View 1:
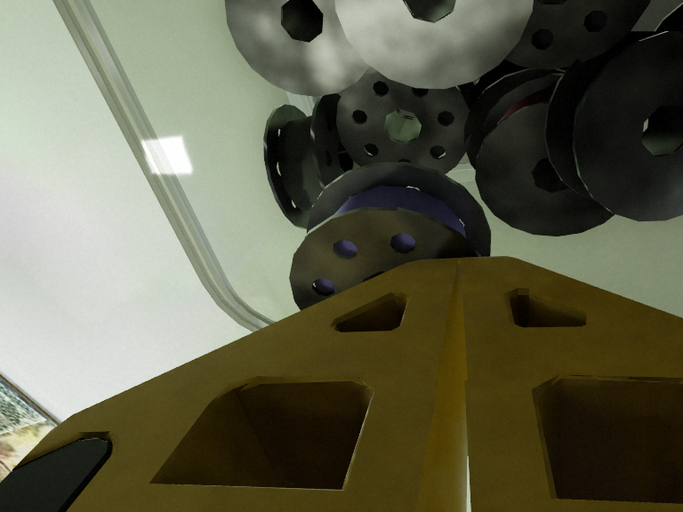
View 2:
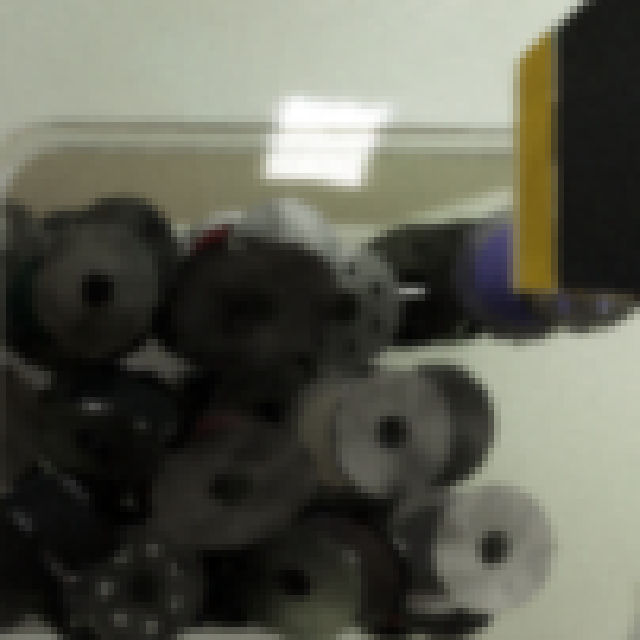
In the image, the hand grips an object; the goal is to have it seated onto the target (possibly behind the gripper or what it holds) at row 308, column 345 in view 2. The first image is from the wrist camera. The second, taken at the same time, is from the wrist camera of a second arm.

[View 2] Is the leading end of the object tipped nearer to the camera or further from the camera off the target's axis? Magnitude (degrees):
4.4° further
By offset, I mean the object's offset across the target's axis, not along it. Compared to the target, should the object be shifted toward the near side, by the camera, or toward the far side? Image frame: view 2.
Toward the far side, 5.3 mm.
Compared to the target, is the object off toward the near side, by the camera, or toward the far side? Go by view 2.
Toward the near side, 5.3 mm.
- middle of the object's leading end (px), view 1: (397, 241)
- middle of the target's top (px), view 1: (402, 127)
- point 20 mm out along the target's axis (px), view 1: (373, 201)
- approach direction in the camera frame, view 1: [0.26, -0.63, 0.73]
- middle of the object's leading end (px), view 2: (521, 274)
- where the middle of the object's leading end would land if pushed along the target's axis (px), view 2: (316, 310)
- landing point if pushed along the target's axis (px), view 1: (435, 119)
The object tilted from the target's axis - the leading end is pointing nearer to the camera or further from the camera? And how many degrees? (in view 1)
1.9° further
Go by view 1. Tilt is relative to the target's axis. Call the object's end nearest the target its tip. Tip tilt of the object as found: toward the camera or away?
As found, the tip is tilted 1.9° away from the camera.
